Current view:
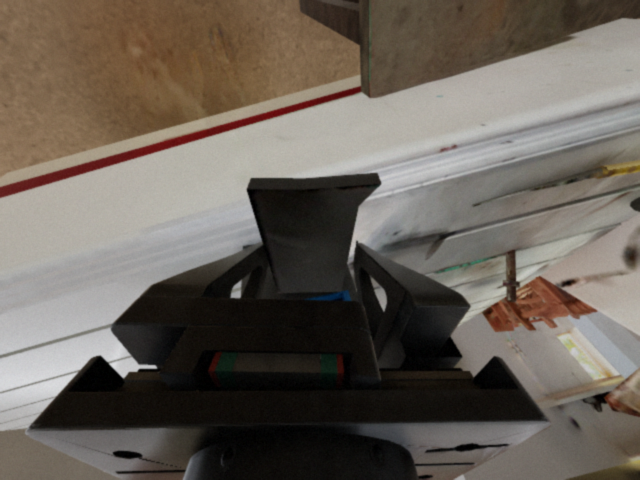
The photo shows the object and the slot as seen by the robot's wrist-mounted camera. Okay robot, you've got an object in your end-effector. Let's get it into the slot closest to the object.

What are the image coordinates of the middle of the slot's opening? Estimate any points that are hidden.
[311, 308]
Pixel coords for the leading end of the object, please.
[309, 287]
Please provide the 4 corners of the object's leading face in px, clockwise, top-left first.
[279, 282], [340, 281], [341, 291], [277, 293]
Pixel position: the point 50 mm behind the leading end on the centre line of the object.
[304, 248]
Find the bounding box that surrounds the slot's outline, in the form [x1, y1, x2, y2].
[275, 292, 348, 325]
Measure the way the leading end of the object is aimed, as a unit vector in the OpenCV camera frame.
[0.03, 0.67, 0.74]
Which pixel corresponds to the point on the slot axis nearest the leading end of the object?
[310, 304]
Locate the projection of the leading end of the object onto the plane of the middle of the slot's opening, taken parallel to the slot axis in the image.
[310, 291]
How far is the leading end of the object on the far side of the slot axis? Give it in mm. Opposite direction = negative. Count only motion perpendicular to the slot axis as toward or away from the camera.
14.8
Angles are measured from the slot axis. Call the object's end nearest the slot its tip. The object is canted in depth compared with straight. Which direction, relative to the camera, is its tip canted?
Toward the camera
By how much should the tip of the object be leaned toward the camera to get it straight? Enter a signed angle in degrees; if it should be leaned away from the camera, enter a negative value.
-4.4°
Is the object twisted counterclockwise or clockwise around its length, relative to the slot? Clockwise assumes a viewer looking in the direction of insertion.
clockwise
